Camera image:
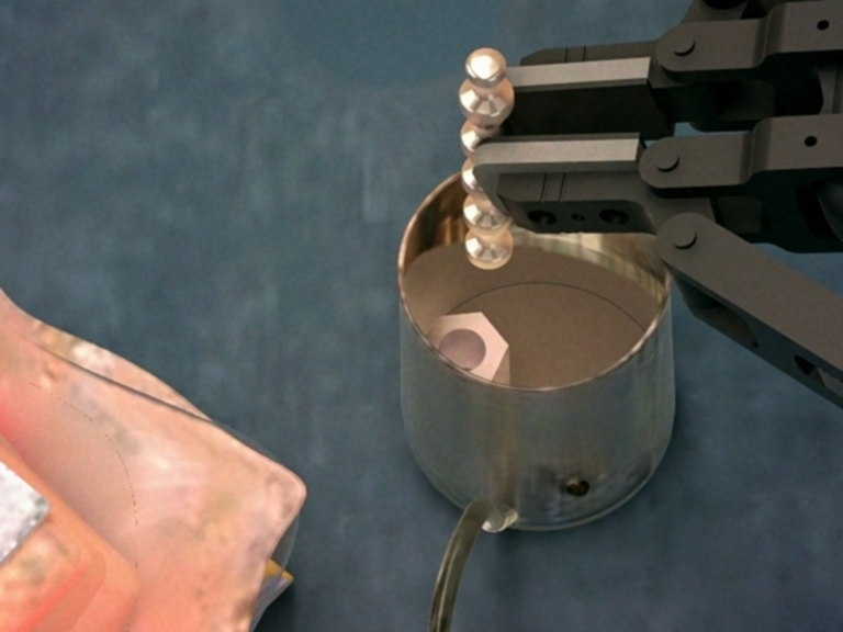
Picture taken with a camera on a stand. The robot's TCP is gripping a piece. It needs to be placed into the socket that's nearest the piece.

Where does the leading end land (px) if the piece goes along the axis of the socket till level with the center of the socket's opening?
[491, 331]
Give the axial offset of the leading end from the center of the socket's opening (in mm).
44.3
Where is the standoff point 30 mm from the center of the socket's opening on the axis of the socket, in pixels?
[458, 296]
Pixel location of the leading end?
[488, 249]
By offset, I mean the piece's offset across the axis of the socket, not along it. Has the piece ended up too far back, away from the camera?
Yes
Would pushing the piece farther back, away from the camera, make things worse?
Yes
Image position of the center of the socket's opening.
[462, 350]
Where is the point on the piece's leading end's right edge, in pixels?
[513, 248]
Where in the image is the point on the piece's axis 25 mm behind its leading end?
[487, 197]
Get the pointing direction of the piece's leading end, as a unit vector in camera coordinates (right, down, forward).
[0.04, 0.45, 0.89]
